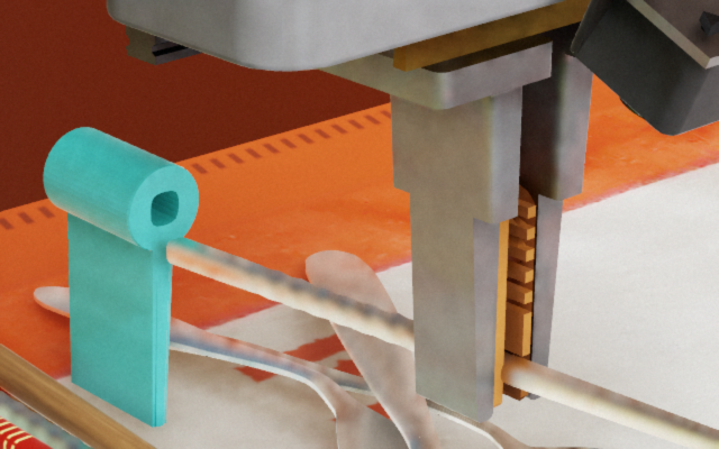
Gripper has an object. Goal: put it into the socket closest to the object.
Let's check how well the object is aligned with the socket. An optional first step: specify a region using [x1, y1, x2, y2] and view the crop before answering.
[90, 160, 280, 350]
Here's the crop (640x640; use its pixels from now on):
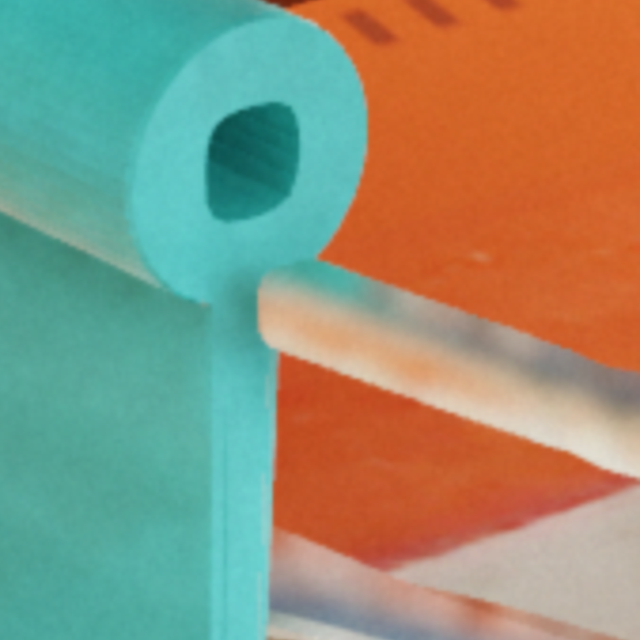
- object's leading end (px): x=286, y=300
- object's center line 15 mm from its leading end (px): x=445, y=357
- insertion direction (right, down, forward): [-0.68, -0.29, 0.67]
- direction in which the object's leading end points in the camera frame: [-0.68, -0.22, 0.70]
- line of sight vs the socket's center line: 44°
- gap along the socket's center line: 5 mm
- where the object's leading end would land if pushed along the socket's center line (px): x=229, y=273
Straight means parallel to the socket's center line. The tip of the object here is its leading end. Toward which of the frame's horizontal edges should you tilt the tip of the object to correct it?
Toward the top edge
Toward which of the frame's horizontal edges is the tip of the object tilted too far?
Toward the bottom edge
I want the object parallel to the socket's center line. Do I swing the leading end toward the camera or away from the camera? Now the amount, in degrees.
3° toward
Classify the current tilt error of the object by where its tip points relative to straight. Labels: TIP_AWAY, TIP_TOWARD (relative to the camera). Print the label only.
TIP_AWAY
